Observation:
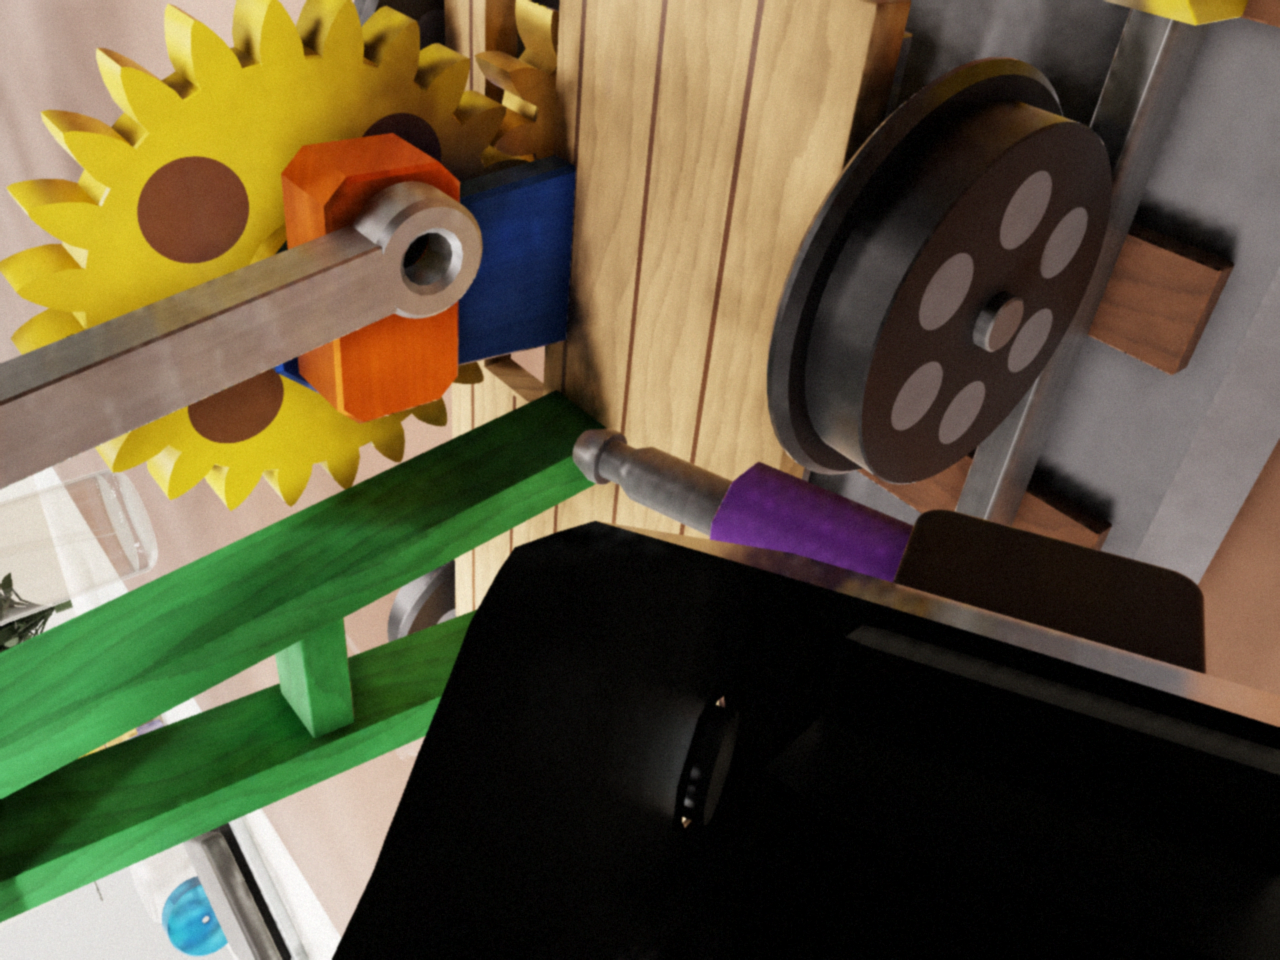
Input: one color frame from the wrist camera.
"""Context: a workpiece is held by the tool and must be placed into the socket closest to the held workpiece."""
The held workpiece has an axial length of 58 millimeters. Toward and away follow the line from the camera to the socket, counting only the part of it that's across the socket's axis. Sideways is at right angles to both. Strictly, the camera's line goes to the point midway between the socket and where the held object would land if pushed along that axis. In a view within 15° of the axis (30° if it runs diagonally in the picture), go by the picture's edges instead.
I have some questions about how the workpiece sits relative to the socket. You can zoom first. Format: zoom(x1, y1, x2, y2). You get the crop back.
zoom(290, 50, 900, 660)
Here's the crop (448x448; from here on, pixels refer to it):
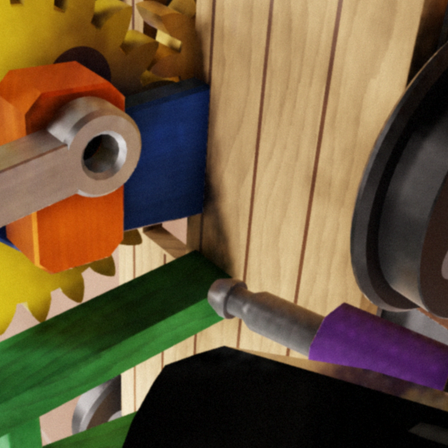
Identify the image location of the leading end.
(215, 291)
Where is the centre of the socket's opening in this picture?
(104, 155)
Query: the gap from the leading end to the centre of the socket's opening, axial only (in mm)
28.2 mm
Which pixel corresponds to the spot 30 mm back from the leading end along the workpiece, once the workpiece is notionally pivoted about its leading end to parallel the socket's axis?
(365, 407)
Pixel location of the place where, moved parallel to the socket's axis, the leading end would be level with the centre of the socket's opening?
(111, 210)
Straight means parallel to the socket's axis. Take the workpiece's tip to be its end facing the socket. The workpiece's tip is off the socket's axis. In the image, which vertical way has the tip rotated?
Down
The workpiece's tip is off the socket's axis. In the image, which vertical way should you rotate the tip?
Up
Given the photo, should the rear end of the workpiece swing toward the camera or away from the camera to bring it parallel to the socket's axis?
Toward
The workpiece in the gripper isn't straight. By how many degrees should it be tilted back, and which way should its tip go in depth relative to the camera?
6°, tip away from the camera
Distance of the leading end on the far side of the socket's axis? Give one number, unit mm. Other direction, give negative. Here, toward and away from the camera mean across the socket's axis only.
+8.0
